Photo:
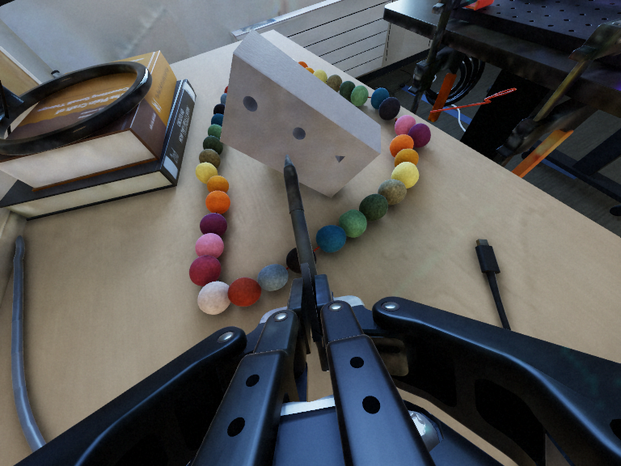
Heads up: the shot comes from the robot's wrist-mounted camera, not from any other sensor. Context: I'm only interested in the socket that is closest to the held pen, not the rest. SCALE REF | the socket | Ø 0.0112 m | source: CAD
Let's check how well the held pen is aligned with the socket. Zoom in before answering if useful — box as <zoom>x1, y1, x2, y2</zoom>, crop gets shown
<zoom>240, 100, 340, 200</zoom>
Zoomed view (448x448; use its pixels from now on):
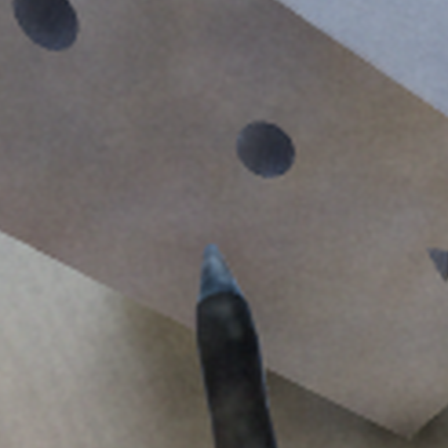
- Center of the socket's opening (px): (265, 150)
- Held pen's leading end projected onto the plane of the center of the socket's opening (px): (242, 148)
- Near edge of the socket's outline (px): (273, 124)
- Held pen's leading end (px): (210, 248)
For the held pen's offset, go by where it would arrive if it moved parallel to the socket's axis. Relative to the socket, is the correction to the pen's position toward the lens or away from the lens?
Toward the lens
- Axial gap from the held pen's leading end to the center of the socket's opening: 27.6 mm
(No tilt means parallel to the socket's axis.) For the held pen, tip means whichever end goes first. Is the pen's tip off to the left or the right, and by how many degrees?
The left, 22°
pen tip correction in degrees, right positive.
22
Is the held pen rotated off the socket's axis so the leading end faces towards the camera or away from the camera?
Towards
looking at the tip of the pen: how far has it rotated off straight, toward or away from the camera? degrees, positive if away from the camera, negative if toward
-2°
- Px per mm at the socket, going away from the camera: 4.7
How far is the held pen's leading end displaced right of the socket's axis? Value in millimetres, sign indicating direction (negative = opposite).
-4.1
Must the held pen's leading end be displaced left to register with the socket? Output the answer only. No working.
No
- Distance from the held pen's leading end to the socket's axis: 4.4 mm
